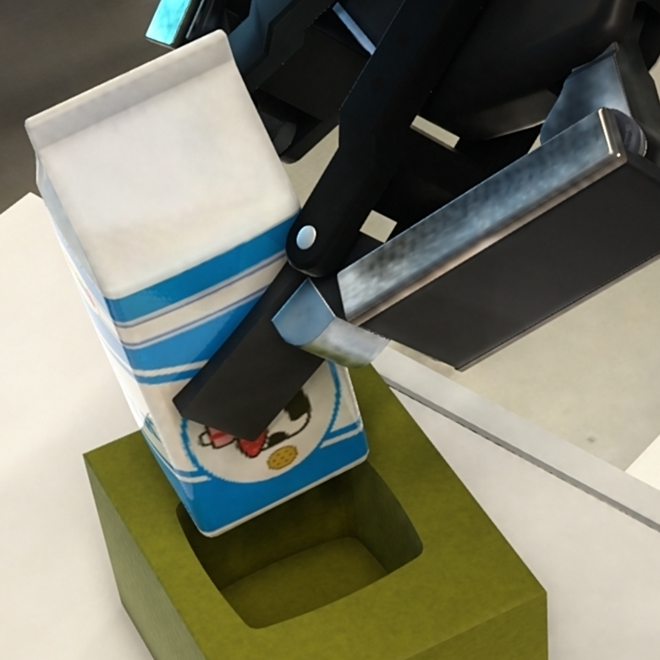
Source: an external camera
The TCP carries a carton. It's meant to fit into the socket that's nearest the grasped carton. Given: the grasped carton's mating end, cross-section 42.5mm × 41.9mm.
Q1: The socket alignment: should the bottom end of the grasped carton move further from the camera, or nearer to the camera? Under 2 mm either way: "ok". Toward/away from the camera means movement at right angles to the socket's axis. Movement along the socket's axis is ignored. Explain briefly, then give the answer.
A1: Lower end at (254,442), socket at (297,528)
Gap along the axis ≈ 4.6 mm
Pushed straight in, it lands at (256,456)
Its miss has a component of 77.4 px further from the camera
Scale that way ≈ 3.52 px/mm
Offset = 77.4 / 3.52 = 22.0 mm
Answer: Nearer
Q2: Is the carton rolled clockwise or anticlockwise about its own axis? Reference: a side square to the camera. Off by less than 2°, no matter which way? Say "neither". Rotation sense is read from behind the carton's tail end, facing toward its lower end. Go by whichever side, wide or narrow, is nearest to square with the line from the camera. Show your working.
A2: Across its lower end, its midline runs from (172,483) to (335,401)
Square to the camera, that would run from (167,472) to (340,411)
So it's rolled about 10° anticlockwise
Answer: Anticlockwise
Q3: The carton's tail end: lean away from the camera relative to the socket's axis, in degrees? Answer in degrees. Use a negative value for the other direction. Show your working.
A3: If it were straight, the carton would be seen about 43° from end-on
It's seen about 40° from end-on
Its tail end leans 43 - 40 = 3° nearer to the camera, so its lower end points further from the camera
Answer: -3
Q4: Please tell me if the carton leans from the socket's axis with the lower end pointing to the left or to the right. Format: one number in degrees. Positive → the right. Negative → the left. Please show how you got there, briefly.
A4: Lower end at (254,442)
50 mm back along its center line: (199,288)
If it were straight, that would be at (225,271)
The difference has a component of 27.5 px to the left
At about 5.09 px/mm, that's 27.5 / 5.09 = 5.4 mm
Its tail end leans asin(5.4 / 50) = 6° that way, so its lower end points to the right
Answer: 6
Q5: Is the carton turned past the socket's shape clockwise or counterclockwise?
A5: clockwise
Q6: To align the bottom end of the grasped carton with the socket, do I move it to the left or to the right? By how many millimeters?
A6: Right, 6.1 mm
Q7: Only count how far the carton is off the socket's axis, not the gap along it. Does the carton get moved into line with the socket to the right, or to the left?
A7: right
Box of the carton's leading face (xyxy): [138, 345, 374, 545]
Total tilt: 7°
